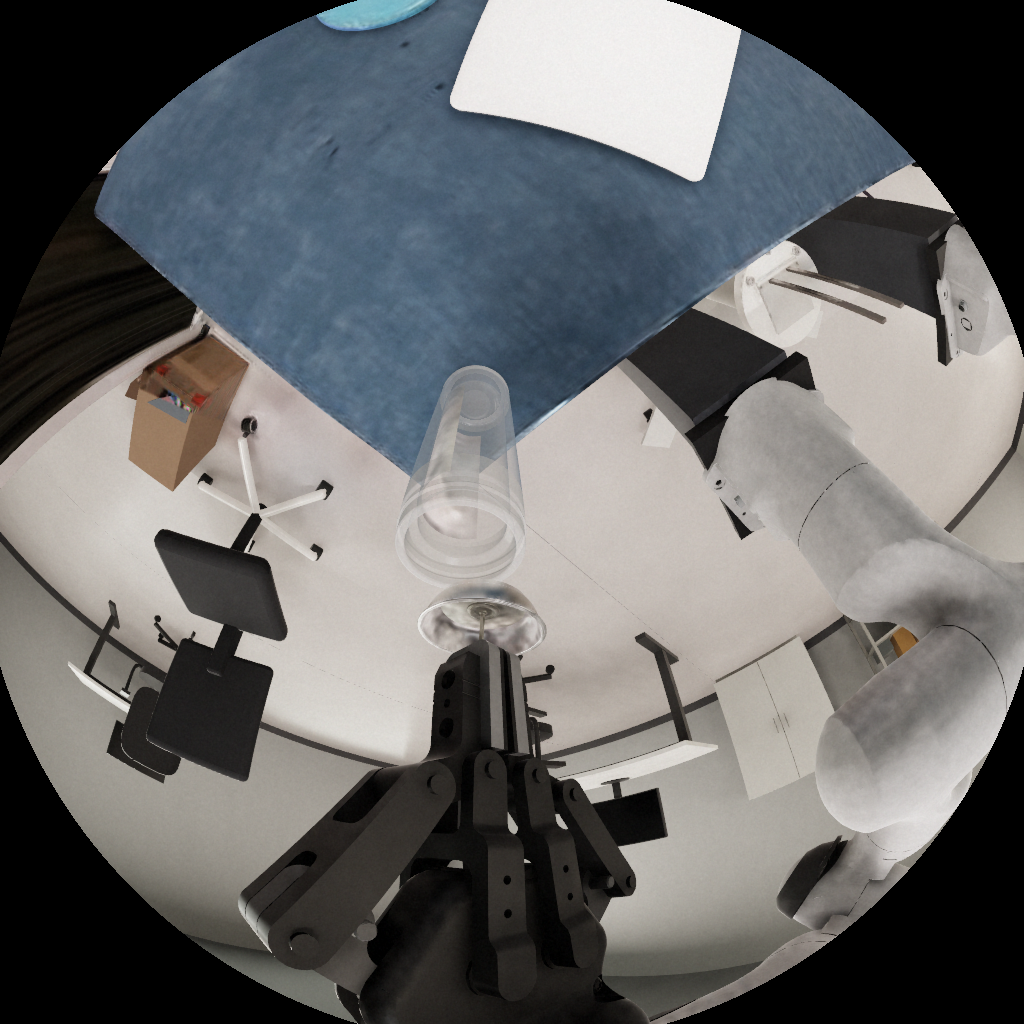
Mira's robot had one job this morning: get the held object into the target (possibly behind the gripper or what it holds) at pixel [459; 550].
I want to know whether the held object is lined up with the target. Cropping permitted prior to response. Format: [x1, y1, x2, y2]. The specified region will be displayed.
[350, 420, 650, 720]
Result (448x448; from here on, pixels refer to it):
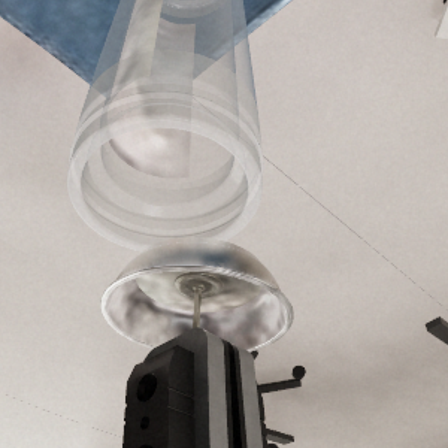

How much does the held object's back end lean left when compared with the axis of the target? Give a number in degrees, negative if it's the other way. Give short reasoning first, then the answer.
Leading end at (199, 269)
10 mm back along its center line: (197, 302)
If it were straight, that would be at (200, 301)
The difference has a component of 2.5 px left
At about 4.02 px/mm, that's 2.5 / 4.02 = 0.6 mm
Its back end leans asin(0.6 / 10) = 3° that way, so its leading end points right
Answer: 3

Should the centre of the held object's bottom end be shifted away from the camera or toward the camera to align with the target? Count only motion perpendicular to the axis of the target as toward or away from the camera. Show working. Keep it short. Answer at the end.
Leading end at (199, 269), target at (164, 195)
Gap along the axis ≈ 34.3 mm
Pushed straight in, it lands at (199, 177)
Its miss has a component of 18.8 px toward the camera
Scale that way ≈ 2.3 px/mm
Offset = 18.8 / 2.3 = 8.2 mm
Answer: away

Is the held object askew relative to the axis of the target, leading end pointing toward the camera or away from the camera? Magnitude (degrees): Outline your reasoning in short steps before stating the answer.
If it were straight, the held object would be seen about 54° from end-on
It's seen about 57° from end-on
Its back end leans 57 - 54 = 3° away from the camera, so its leading end points toward the camera
Answer: 3° toward
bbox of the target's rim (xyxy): [80, 129, 249, 248]
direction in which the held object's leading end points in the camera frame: [0.01, -0.69, 0.73]
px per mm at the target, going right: 3.2
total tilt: 5°
